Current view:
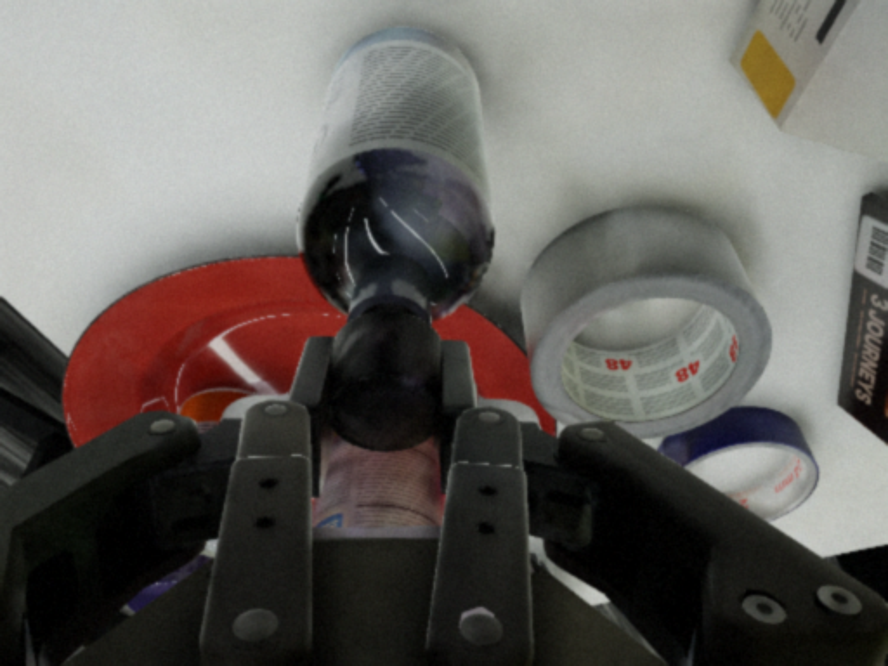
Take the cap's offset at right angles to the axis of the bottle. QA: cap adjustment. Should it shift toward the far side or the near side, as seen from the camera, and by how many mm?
Far side, 6 mm
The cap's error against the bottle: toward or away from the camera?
Toward
